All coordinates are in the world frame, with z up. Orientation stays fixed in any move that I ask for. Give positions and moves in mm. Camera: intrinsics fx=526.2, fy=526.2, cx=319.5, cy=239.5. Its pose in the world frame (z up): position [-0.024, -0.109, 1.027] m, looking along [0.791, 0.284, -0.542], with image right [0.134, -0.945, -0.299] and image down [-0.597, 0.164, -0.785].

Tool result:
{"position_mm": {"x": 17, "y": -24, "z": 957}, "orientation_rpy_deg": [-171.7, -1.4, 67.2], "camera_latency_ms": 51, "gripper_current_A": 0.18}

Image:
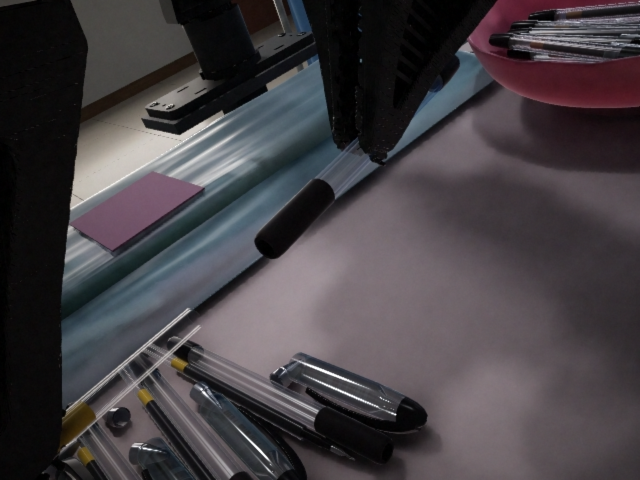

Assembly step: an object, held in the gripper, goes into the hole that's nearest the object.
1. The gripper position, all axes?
{"x": 17, "y": -24, "z": 957}
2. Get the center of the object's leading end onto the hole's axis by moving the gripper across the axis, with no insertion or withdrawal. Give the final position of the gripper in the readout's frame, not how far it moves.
{"x": 18, "y": -23, "z": 954}
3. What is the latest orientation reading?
[-171.7, -1.4, 67.2]
